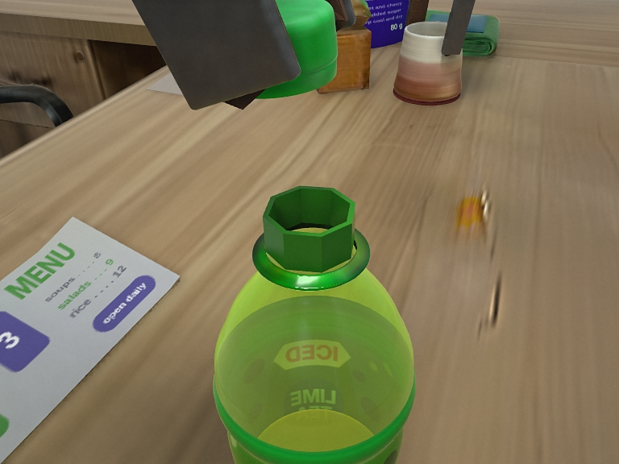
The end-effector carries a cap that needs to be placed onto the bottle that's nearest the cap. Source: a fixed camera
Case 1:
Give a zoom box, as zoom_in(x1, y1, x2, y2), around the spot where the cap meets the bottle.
zoom_in(130, 10, 430, 310)
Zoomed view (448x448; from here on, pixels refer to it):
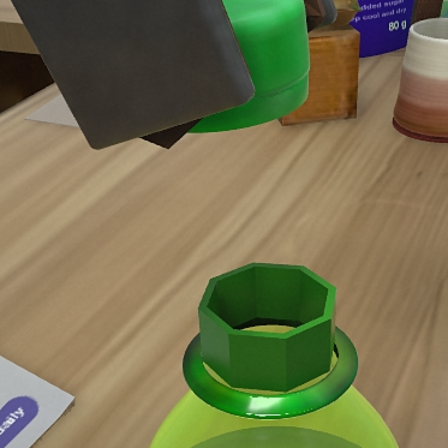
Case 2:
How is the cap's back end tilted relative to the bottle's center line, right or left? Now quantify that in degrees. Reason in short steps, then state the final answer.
Bottom at (218, 98)
10 mm back along its center line: (210, 35)
If it were straight, that would be at (214, 34)
The difference has a component of 3.9 px left
At about 6.52 px/mm, that's 3.9 / 6.52 = 0.6 mm
Its back end leans asin(0.6 / 10) = 3° that way, so its bottom points right
So: Left, 3°
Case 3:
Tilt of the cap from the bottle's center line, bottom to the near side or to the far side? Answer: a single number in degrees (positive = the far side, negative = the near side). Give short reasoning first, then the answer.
Bottom at (218, 98)
10 mm back along its center line: (210, 35)
If it were straight, that would be at (214, 34)
The difference has a component of 0.2 px to the far side
At about 1.82 px/mm, that's 0.2 / 1.82 = 0.1 mm
Its back end leans asin(0.1 / 10) = 1° that way, so its bottom points to the near side
So: -1
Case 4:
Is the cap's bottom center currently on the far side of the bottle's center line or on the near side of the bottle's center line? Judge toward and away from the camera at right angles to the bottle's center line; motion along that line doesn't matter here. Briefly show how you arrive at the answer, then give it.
Bottom at (218, 98), bottle at (268, 297)
Gap along the axis ≈ 32.1 mm
Pushed straight on, it lands at (228, 270)
Its miss has a component of 28.5 px to the far side
Scale that way ≈ 2.96 px/mm
Offset = 28.5 / 2.96 = 9.6 mm
So: Far side
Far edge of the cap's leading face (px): (218, 71)
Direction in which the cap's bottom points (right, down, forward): [0.08, 0.82, 0.57]
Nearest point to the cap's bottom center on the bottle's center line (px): (263, 119)
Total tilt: 3°
